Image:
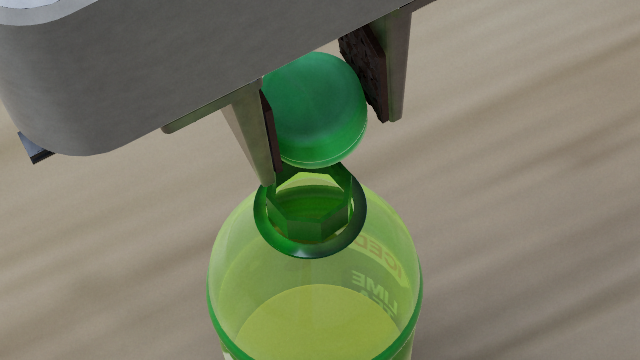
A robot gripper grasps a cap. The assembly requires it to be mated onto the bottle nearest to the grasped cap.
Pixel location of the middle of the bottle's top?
(308, 185)
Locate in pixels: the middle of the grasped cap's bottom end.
(315, 122)
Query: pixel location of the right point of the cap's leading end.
(367, 116)
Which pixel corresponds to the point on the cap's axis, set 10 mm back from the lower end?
(310, 104)
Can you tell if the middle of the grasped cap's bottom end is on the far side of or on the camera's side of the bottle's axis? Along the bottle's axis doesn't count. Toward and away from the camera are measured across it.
Far side
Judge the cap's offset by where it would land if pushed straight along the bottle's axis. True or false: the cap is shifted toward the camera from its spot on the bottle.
False
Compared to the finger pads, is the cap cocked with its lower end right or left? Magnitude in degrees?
1° right
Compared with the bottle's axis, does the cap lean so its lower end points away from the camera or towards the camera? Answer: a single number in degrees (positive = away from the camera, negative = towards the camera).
-1
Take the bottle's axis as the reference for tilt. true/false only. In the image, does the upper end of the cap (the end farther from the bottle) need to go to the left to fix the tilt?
false
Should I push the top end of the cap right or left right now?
Right
